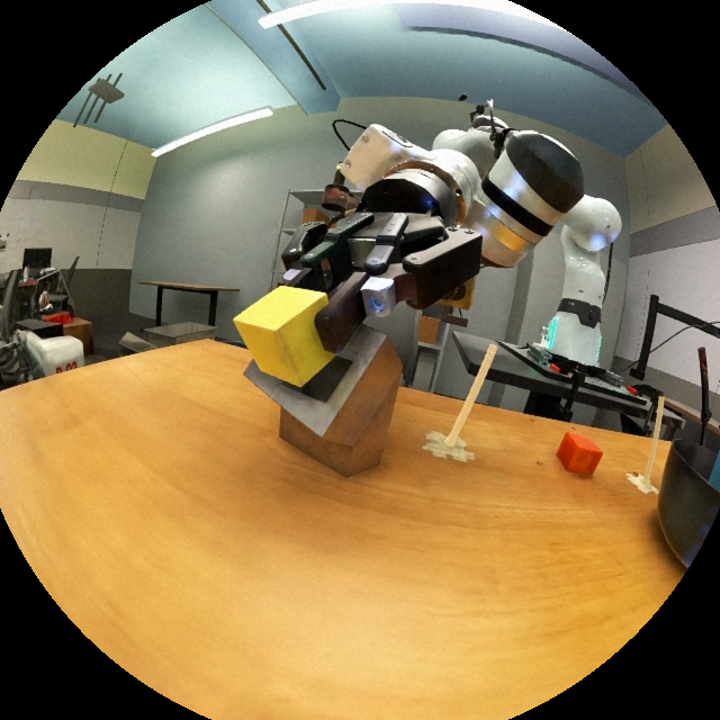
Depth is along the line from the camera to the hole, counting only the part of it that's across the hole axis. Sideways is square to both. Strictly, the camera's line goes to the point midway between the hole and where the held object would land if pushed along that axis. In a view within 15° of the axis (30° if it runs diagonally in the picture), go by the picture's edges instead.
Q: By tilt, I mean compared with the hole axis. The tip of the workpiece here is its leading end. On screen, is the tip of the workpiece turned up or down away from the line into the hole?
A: down
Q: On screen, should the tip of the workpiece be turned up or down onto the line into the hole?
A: up
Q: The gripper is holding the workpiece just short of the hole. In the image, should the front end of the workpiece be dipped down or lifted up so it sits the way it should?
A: up
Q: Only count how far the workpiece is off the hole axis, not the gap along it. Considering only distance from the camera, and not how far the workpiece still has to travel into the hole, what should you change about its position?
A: Move it closer to the camera
